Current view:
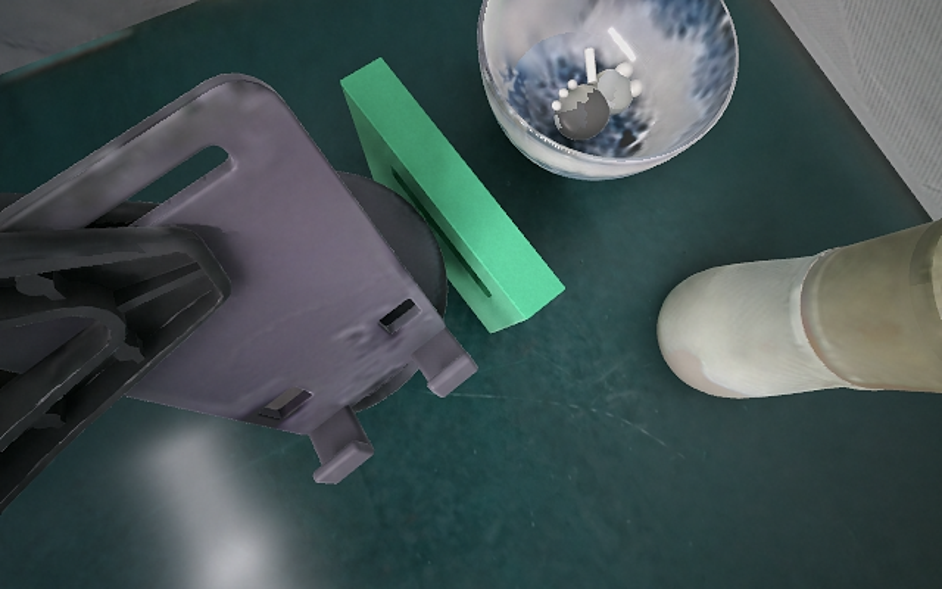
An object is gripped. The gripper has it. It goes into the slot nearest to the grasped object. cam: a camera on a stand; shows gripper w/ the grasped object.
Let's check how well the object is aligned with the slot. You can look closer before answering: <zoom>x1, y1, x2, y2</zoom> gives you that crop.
<zoom>100, 0, 550, 450</zoom>
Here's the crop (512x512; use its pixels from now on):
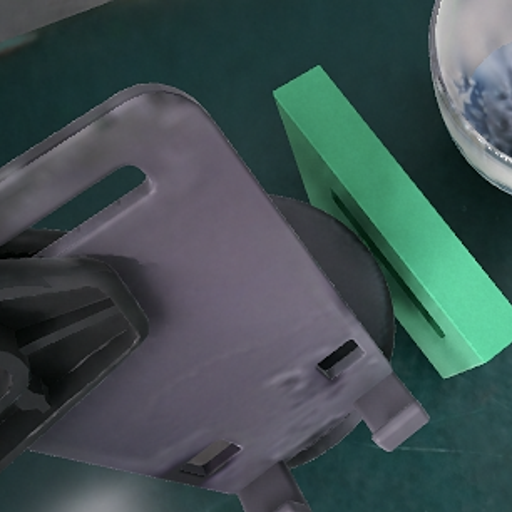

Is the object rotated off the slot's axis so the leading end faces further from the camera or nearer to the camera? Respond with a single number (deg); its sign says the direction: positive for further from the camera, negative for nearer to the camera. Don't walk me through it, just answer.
-4

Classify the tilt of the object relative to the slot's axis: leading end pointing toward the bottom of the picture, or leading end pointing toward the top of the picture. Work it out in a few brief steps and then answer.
Leading end at (367, 248)
50 mm back along its center line: (236, 344)
If it were straight, that would be at (232, 341)
The difference has a component of 4.6 px toward the bottom of the picture
At about 3.42 px/mm, that's 4.6 / 3.42 = 1.3 mm
Its rear end leans asin(1.3 / 50) = 1° that way, so its leading end points toward the top of the picture
Answer: Up

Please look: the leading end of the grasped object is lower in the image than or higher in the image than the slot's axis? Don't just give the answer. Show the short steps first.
Leading end at (367, 248), slot at (386, 264)
Gap along the axis ≈ 3.2 mm
Pushed straight in, it lands at (375, 243)
Its miss has a component of 23.4 px toward the top of the picture
Scale that way ≈ 3.12 px/mm
Offset = 23.4 / 3.12 = 7.5 mm
Answer: Higher

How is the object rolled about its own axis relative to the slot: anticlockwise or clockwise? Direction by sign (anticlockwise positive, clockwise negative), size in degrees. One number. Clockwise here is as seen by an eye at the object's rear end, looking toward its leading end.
-1
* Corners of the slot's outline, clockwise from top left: (329, 185), (446, 335), (441, 339), (332, 199)
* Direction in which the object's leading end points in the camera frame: [0.78, -0.61, 0.11]
